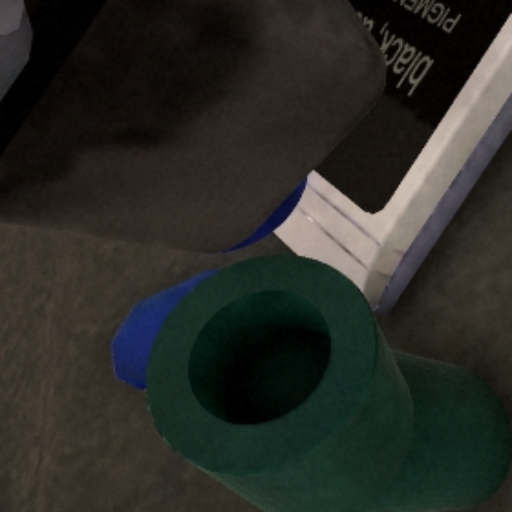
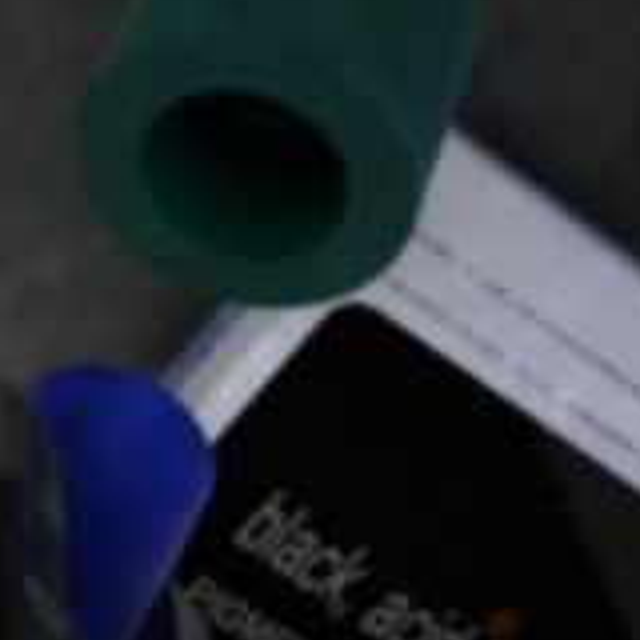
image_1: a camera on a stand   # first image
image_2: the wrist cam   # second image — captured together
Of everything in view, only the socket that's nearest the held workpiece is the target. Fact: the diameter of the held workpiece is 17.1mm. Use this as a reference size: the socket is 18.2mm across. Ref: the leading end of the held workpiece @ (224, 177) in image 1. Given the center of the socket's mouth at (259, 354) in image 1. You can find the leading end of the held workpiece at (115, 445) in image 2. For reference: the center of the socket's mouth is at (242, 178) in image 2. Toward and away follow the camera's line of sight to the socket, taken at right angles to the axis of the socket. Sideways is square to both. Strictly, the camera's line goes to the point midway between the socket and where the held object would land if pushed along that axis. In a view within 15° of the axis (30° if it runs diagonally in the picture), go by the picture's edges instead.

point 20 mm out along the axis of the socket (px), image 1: (188, 271)
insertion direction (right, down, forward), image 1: [0.13, 0.48, 0.87]
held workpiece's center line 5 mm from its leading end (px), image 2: (92, 485)
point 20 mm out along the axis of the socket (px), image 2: (174, 339)
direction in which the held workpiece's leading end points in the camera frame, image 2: [0.40, -0.66, 0.64]
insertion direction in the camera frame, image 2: [0.34, -0.73, 0.59]
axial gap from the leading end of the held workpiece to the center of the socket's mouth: 25 mm
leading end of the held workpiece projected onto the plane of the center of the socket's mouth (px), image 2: (201, 242)
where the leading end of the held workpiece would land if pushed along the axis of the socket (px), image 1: (301, 299)

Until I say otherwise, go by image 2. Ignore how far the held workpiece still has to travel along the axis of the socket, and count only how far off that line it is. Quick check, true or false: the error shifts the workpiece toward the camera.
False

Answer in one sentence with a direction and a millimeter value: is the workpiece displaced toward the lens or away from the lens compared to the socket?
It is displaced 9 mm away from the lens.

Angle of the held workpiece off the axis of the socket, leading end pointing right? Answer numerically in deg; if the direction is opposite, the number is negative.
+5

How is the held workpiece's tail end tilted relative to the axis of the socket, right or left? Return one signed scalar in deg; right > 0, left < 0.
-5

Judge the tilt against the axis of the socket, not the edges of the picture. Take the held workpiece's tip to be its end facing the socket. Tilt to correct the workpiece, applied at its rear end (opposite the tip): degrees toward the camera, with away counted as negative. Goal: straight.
-4°
